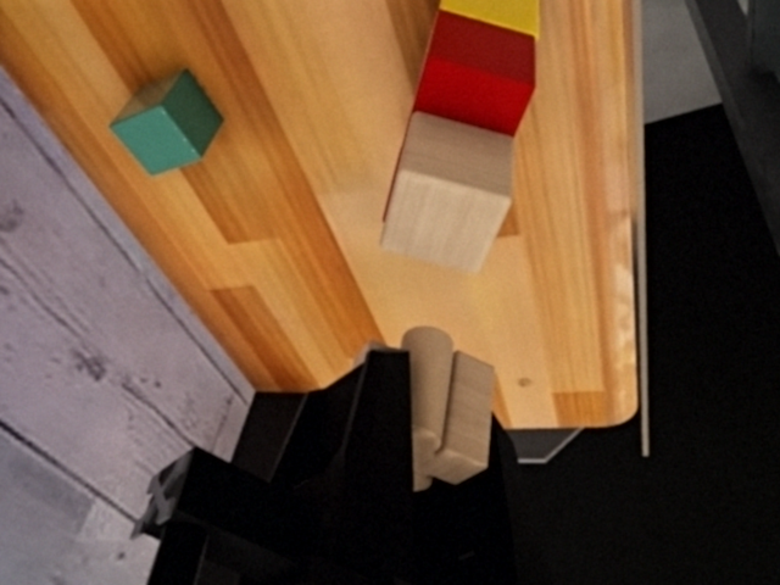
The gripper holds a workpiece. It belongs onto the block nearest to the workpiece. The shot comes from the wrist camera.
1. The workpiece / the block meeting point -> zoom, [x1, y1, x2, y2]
[200, 60, 640, 500]
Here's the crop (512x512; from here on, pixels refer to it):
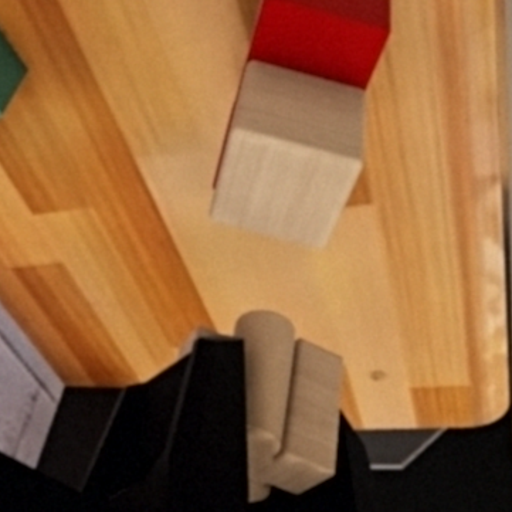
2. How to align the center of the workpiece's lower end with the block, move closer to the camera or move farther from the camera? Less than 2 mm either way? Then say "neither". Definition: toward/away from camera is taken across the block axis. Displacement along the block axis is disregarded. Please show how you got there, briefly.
Leading end at (260, 351), block at (281, 196)
Gap along the axis ≈ 34.0 mm
Pushed straight on, it lands at (276, 236)
Its miss has a component of 40.5 px farther from the camera
Scale that way ≈ 3.1 px/mm
Offset = 40.5 / 3.1 = 13.1 mm
So: closer
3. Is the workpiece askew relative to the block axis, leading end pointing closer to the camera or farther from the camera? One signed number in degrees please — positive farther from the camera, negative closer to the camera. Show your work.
If it were straight, the workpiece would be seen about 55° from end-on
It's seen about 56° from end-on
Its rear end leans 56 - 55 = 1° farther from the camera, so its leading end points closer to the camera
So: -1
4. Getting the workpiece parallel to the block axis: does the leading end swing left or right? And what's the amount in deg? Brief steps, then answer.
Leading end at (260, 351)
10 mm back along its center line: (253, 392)
If it were straight, that would be at (254, 391)
The difference has a component of 1.2 px left
At about 5.01 px/mm, that's 1.2 / 5.01 = 0.2 mm
Its rear end leans asin(0.2 / 10) = 1° that way, so its leading end points right
So: 1° left
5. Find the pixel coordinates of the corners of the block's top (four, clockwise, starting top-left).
(231, 130), (364, 164), (324, 252), (207, 223)
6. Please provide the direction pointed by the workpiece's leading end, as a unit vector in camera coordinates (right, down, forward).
[0.17, -0.75, 0.63]
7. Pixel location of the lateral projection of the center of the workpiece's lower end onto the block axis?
(264, 312)
